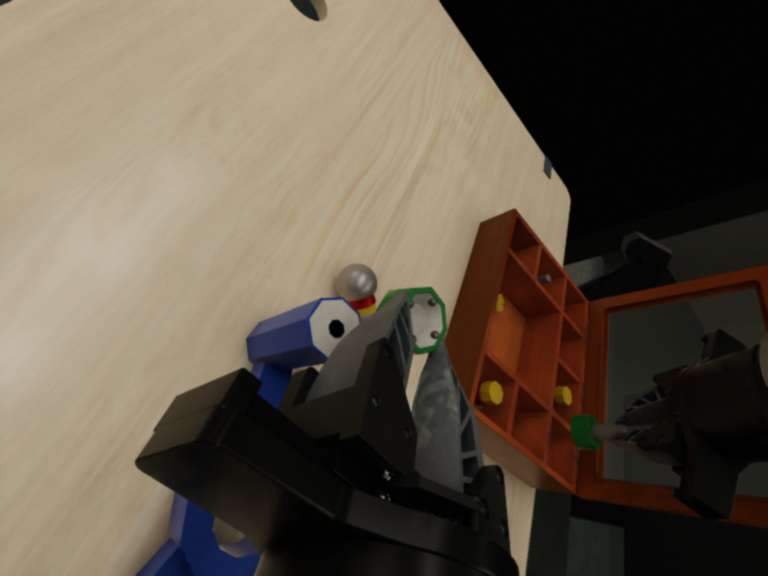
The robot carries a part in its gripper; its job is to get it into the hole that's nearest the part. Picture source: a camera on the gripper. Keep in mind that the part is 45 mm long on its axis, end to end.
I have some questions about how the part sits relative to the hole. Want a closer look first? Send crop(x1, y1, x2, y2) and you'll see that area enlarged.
crop(300, 260, 400, 360)
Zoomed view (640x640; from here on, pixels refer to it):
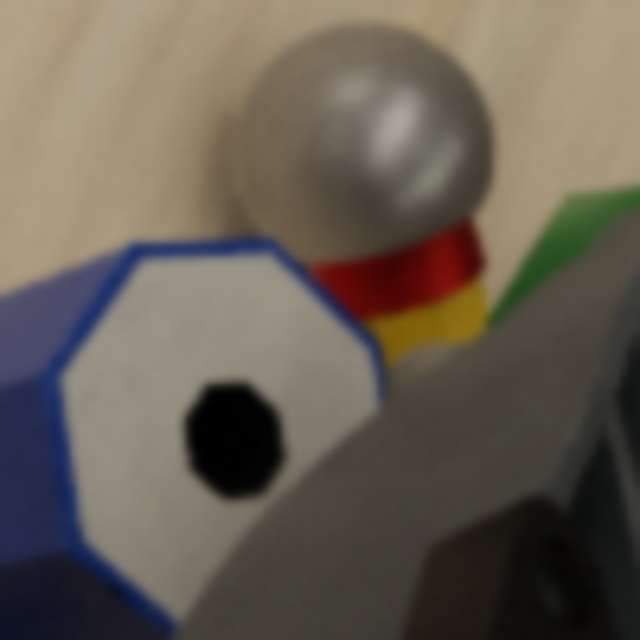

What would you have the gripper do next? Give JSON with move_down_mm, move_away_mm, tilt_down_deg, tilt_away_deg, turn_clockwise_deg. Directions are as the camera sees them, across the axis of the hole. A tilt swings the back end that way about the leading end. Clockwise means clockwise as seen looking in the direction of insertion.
{"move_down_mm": 0.5, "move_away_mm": -6.8, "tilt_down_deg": -9, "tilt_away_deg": 1, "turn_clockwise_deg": 0}
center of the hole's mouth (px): (235, 440)
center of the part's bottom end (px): (407, 388)
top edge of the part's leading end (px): (401, 350)
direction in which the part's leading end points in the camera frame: [-0.67, 0.07, 0.74]
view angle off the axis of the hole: 35°
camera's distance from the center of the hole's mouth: 22.1 cm
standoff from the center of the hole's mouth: 16.6 mm
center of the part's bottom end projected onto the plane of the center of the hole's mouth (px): (294, 418)
